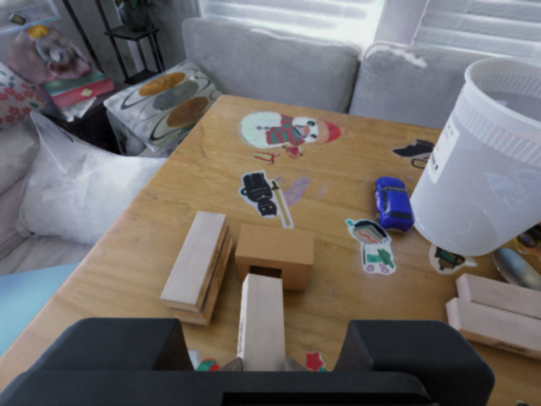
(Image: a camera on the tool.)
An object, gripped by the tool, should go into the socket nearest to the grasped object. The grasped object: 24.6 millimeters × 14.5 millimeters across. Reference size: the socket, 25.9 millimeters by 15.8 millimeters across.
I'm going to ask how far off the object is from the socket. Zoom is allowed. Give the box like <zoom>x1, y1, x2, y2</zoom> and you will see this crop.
<zoom>180, 206, 380, 406</zoom>
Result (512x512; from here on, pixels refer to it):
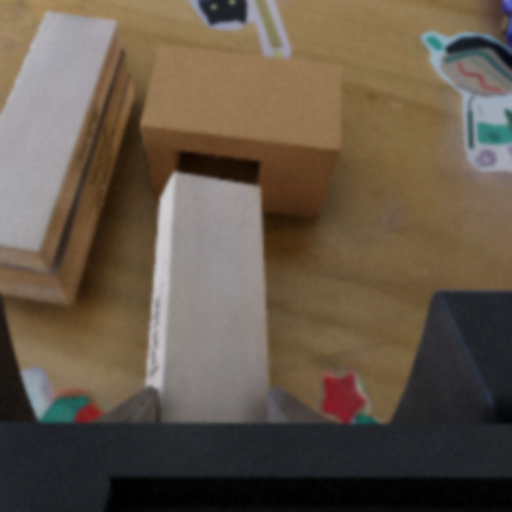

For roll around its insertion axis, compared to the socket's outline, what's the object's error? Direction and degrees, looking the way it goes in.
Clockwise 18°

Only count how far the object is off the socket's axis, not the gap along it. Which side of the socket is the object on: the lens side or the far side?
the lens side

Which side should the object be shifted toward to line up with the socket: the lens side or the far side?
the far side

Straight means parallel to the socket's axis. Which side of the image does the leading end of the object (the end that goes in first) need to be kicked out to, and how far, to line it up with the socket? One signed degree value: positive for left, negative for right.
-7°

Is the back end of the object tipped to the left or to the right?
right

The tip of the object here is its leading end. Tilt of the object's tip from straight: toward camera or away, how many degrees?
Away, 6°

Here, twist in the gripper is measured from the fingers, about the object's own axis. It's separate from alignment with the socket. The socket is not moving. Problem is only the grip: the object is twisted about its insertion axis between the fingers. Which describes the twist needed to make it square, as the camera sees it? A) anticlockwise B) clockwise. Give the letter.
A

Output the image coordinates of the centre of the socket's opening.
(216, 167)

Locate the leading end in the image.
(210, 191)

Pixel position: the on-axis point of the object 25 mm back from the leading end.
(208, 283)

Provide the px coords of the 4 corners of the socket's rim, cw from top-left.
(173, 149), (260, 160), (258, 184), (175, 173)

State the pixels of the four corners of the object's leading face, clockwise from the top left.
(173, 170), (261, 185), (243, 210), (159, 197)

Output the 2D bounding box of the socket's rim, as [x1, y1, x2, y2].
[173, 149, 260, 184]

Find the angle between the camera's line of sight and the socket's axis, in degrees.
64

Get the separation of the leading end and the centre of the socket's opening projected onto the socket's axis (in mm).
13.9

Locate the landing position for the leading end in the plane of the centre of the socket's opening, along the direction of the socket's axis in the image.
(217, 145)

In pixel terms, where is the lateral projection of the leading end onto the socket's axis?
(209, 212)

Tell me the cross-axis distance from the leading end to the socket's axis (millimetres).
14.1
